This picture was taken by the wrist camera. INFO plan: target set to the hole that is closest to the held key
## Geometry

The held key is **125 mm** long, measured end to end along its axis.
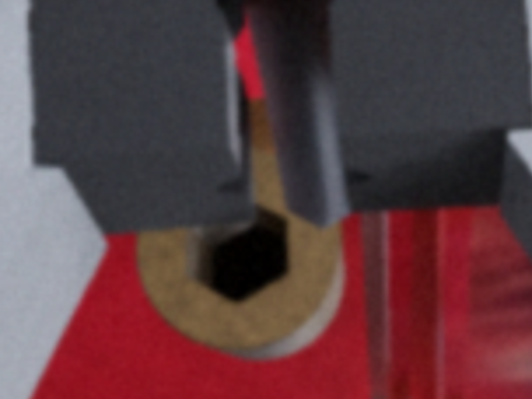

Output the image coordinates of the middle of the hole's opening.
(236, 247)
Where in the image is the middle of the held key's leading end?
(322, 188)
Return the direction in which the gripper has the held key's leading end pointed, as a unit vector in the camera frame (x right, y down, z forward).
[0.02, 0.33, 0.94]
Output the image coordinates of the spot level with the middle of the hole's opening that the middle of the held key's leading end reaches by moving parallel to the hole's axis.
(330, 219)
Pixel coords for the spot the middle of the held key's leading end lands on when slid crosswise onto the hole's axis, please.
(214, 221)
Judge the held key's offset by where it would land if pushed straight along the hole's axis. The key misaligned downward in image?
No
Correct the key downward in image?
Yes
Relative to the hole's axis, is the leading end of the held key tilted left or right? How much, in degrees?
Right, 1 deg
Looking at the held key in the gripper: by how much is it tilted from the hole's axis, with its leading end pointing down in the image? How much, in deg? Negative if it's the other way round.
10
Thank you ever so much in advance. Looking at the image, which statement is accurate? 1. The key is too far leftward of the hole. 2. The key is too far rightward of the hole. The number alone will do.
2
